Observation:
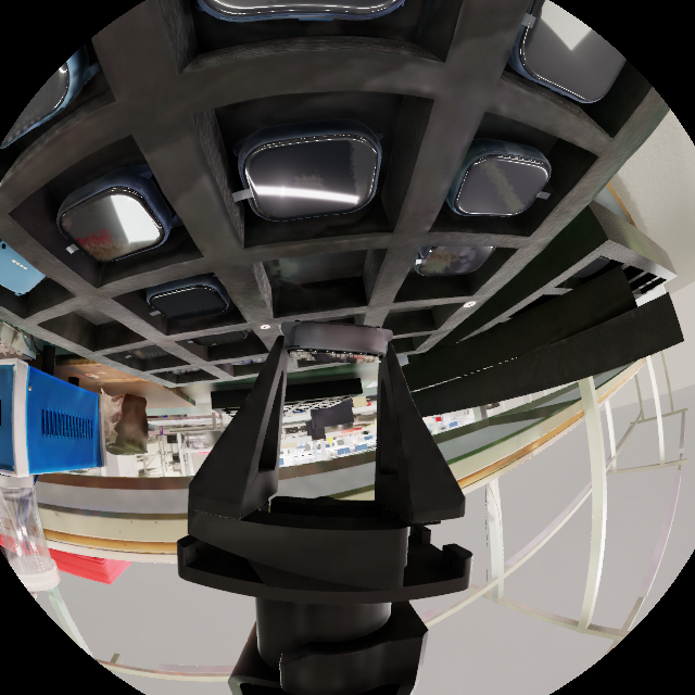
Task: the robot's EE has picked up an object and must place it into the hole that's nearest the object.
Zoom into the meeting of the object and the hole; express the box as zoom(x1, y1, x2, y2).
zoom(160, 100, 460, 400)
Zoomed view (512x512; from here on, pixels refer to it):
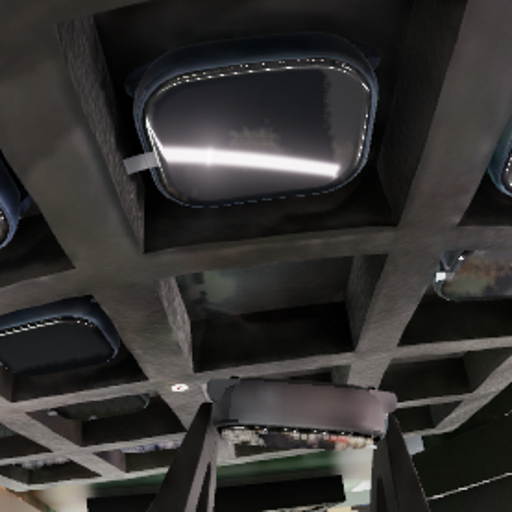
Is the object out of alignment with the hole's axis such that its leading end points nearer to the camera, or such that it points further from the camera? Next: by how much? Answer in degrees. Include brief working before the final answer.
If it were straight, the object would be seen about 70° from end-on
It's seen about 77° from end-on
Its tail end leans 77 - 70 = 7° further from the camera, so its leading end points nearer to the camera
Final answer: 7° nearer
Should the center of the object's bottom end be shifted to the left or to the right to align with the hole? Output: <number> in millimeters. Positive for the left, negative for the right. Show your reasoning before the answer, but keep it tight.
Leading end at (299, 390), hole at (272, 321)
Gap along the axis ≈ 22.4 mm
Pushed straight in, it lands at (287, 319)
Its miss has a component of 15.1 px to the right
Scale that way ≈ 3.42 px/mm
Offset = 15.1 / 3.42 = 4.4 mm
Final answer: 4.4
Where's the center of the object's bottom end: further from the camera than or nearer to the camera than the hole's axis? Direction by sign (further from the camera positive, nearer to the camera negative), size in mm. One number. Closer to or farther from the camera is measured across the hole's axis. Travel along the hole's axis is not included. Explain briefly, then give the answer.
Leading end at (299, 390), hole at (272, 321)
Gap along the axis ≈ 22.4 mm
Pushed straight in, it lands at (287, 319)
Its miss has a component of 0.2 px further from the camera
Scale that way ≈ 1.62 px/mm
Offset = 0.2 / 1.62 = 0.1 mm
Final answer: 0.1
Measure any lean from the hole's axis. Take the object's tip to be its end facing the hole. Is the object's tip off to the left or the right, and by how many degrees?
The right, 12°
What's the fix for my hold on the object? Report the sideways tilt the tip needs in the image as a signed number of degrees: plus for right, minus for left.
-12°
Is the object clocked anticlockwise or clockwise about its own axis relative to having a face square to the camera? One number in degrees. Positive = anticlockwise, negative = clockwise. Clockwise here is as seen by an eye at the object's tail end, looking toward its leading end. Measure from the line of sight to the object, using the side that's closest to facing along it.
-5
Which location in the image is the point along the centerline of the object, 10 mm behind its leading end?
(297, 426)
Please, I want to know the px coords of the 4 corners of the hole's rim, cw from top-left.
(150, 279), (389, 252), (355, 352), (192, 373)
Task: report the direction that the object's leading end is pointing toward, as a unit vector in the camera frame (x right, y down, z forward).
[0.05, -0.99, 0.16]
